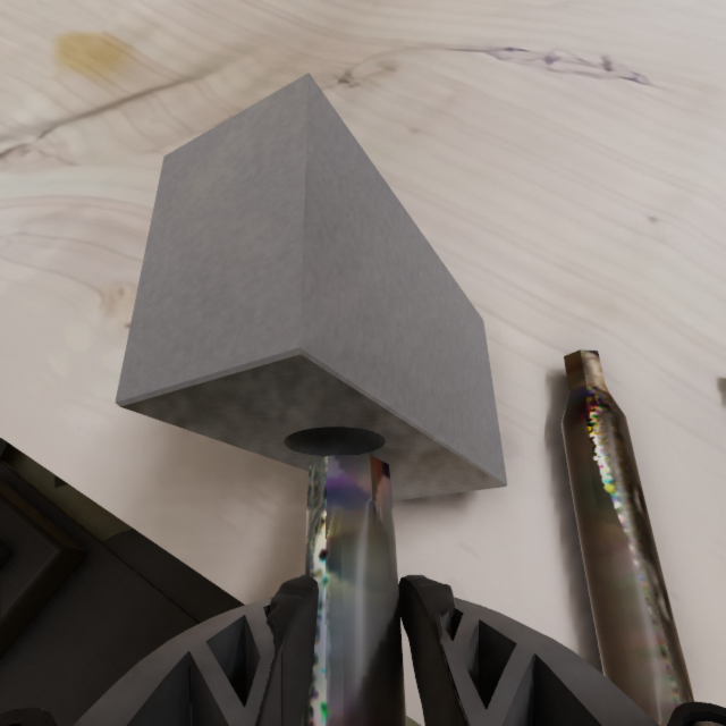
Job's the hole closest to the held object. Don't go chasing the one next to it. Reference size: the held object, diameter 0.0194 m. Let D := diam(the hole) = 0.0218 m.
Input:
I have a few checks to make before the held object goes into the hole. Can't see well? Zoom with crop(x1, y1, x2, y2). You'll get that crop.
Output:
crop(110, 336, 500, 726)
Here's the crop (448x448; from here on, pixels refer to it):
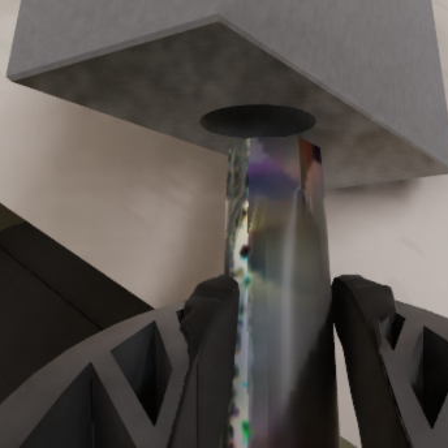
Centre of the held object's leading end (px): (274, 148)
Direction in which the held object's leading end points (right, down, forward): [-0.04, -0.89, 0.46]
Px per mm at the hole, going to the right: 5.4
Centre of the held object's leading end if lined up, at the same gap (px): (258, 136)
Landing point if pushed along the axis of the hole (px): (274, 136)

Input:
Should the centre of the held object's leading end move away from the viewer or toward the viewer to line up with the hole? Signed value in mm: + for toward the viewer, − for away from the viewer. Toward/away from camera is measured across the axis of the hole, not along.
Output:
9.3

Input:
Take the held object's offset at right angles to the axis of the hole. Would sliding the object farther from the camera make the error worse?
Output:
Yes

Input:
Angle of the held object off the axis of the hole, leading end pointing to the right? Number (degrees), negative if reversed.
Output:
-0.6

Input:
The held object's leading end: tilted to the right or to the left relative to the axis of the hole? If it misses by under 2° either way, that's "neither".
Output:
neither

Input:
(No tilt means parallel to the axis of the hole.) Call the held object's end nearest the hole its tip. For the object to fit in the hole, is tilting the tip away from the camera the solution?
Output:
No

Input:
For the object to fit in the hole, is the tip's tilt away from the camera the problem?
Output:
Yes
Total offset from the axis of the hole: 9.8 mm
